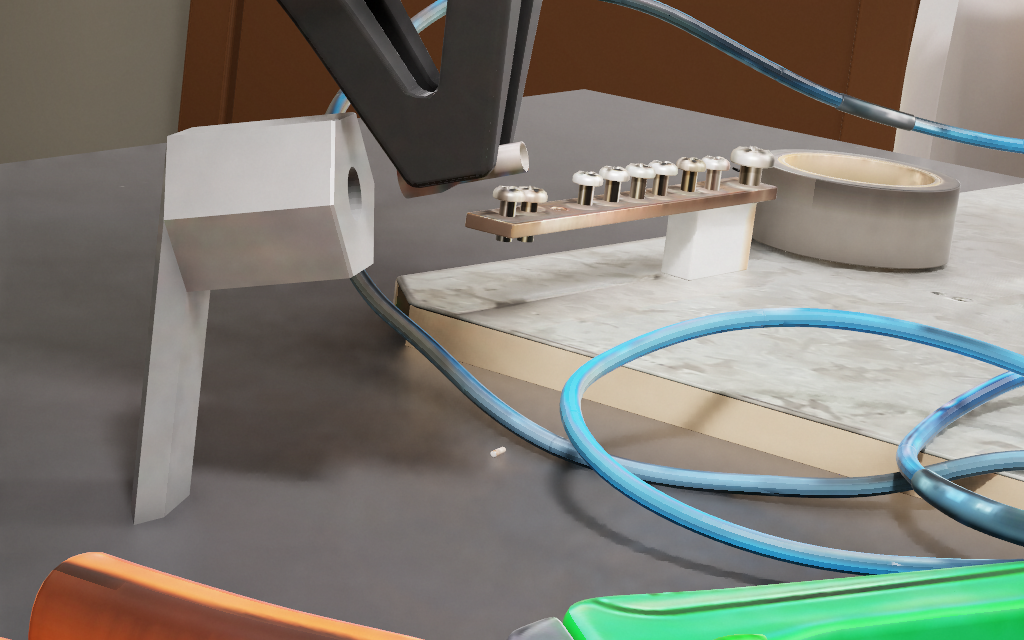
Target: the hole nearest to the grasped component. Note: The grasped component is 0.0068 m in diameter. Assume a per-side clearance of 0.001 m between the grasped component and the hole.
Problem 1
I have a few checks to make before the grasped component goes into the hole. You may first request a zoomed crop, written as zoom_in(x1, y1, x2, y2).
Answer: zoom_in(290, 50, 570, 330)
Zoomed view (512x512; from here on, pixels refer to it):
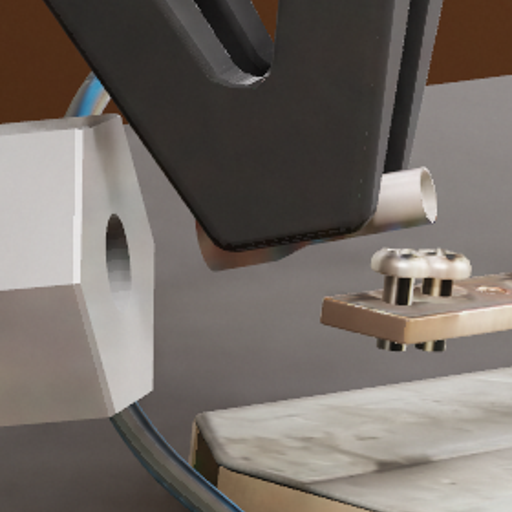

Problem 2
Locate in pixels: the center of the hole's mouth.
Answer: [118, 262]

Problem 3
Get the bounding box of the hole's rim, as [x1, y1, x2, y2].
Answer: [105, 213, 130, 312]

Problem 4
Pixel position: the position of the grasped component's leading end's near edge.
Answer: [196, 235]

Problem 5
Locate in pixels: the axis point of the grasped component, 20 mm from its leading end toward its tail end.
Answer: [421, 196]

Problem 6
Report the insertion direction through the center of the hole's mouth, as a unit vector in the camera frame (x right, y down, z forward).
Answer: [-0.98, 0.08, 0.19]

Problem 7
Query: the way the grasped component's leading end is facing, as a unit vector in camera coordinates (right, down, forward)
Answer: [-0.95, 0.15, 0.28]

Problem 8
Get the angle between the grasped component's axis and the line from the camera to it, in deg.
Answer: 72°

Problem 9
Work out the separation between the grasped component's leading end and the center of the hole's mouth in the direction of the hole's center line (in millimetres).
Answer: 9 mm

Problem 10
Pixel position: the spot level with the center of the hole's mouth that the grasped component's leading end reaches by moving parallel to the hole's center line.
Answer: [115, 242]

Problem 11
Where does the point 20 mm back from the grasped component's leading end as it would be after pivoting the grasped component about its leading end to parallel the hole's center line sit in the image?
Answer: [427, 213]

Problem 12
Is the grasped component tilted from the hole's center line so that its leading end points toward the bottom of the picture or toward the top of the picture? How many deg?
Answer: Down, 5°

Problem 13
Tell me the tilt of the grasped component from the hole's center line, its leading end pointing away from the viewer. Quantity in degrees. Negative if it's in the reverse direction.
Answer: 5

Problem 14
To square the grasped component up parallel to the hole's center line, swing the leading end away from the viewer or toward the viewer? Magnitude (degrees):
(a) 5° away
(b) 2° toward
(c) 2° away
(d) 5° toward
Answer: d
